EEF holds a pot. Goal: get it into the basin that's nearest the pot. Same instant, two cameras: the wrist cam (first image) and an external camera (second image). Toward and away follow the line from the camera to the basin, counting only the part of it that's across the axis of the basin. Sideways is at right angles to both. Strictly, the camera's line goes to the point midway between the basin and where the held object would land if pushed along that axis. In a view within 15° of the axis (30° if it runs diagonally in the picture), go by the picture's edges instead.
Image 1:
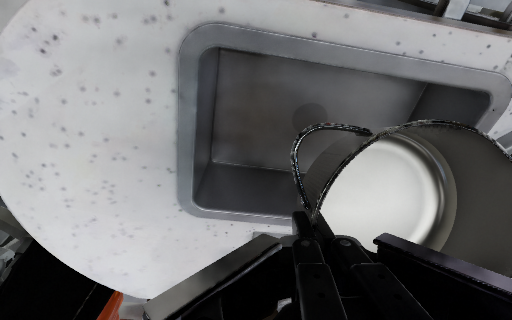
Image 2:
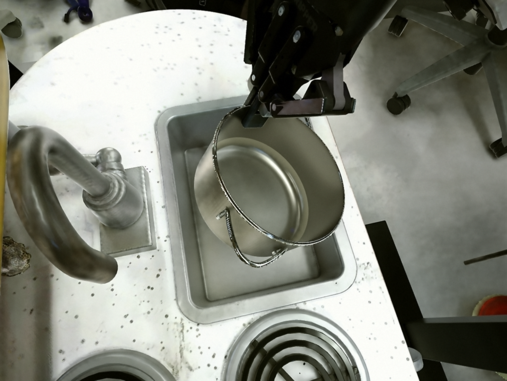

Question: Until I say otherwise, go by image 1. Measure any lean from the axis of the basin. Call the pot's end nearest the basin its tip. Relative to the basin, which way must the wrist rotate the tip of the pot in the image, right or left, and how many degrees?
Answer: Right, 17 degrees

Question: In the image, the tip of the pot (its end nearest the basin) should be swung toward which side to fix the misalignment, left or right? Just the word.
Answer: right

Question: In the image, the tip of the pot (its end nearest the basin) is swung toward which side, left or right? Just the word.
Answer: left

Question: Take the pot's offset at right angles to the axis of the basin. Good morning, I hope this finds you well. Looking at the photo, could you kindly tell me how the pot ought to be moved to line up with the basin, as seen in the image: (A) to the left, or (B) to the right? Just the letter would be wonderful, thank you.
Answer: A

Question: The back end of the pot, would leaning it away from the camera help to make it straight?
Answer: Yes

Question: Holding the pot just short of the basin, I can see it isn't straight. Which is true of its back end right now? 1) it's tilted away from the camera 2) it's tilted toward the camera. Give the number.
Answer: 2

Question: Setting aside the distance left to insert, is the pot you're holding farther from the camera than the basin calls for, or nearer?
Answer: Farther

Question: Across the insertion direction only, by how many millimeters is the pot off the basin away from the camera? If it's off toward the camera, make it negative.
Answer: +20 mm
